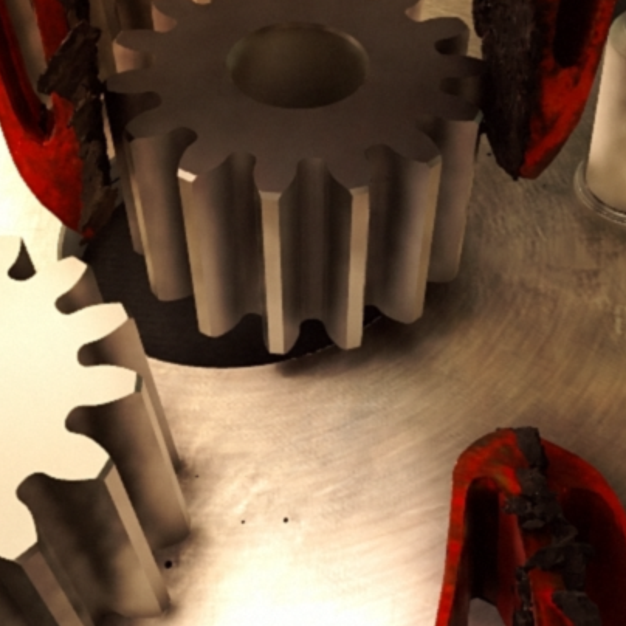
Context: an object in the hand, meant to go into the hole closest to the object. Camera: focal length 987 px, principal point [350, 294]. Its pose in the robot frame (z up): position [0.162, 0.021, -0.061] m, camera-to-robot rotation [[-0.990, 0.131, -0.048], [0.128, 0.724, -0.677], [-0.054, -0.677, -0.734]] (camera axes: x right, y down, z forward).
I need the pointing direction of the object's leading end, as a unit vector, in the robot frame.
[0.08, -0.04, -1.00]
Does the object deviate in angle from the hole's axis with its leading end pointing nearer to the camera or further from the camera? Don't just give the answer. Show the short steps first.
Leading end at [300, 225]
20 mm back along its center line: [298, 101]
If it were straight, that would be at [284, 98]
The difference has a component of 4.7 px nearer to the camera
At about 5.25 px/mm, that's 4.7 / 5.25 = 0.9 mm
Its back end leans asin(0.9 / 20) = 3° that way, so its leading end points further from the camera
=> further
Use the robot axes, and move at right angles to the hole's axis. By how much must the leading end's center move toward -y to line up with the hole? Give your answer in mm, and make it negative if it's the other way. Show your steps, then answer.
Move to the right ≈ -7.0 mm, along [-1.00, -0.03, 0.00]
Move further from the camera ≈ 7.3 mm, along [0.03, -1.00, 0.00]
y: -7.0 × -0.03 + 7.3 × -1.0 = -7.1 mm
=> +7.1
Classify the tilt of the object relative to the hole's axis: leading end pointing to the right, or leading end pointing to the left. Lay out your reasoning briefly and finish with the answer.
Leading end at [300, 225]
20 mm back along its center line: [298, 101]
If it were straight, that would be at [284, 98]
The difference has a component of 13.3 px to the right
At about 8.76 px/mm, that's 13.3 / 8.76 = 1.5 mm
Its back end leans asin(1.5 / 20) = 4° that way, so its leading end points to the left
=> left
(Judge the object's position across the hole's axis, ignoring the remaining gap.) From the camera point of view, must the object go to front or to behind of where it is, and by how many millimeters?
To behind, 7.3 mm
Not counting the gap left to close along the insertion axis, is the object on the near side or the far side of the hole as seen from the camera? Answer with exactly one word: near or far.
near
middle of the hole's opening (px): [246, 220]
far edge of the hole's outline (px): [232, 110]
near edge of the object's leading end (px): [323, 355]
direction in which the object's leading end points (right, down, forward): [-0.03, 0.65, 0.76]
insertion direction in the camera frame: [0.05, 0.68, 0.73]
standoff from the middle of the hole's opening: 4.4 mm
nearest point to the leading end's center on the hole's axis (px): [241, 196]
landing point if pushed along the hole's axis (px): [303, 249]
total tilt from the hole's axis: 5 degrees
